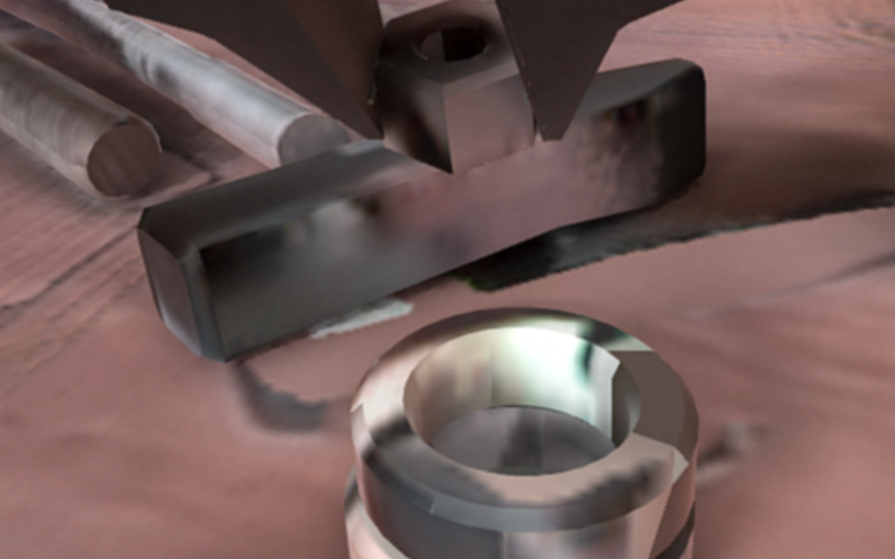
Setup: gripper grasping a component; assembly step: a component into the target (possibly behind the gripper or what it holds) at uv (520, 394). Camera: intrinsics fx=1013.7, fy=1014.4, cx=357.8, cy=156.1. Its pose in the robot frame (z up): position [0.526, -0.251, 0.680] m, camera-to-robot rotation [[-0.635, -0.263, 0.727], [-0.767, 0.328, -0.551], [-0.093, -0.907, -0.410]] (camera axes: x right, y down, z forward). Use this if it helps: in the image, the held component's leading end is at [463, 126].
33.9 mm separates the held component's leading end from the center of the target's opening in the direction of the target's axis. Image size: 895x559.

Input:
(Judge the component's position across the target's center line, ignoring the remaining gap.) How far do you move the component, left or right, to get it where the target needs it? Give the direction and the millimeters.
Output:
4.5 mm right
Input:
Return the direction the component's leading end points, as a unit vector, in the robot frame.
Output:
[0.15, -0.21, -0.96]
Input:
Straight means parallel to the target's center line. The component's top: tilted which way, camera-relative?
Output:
Toward the camera.
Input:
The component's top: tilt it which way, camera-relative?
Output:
Away from the camera.
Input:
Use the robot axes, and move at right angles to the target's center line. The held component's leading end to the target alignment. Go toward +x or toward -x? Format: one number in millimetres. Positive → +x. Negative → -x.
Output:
-1.0
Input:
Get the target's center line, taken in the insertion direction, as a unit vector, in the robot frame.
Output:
[0.00, 0.00, -1.00]
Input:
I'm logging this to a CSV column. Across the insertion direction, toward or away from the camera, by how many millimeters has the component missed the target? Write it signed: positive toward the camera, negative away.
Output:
3.1
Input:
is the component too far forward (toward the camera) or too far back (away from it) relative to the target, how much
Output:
too far forward, 3.1 mm
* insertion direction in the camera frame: [0.09, 0.91, 0.41]
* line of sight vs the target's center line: 52°
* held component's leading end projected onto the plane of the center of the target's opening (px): [479, 413]
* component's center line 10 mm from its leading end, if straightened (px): [458, 24]
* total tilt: 15°
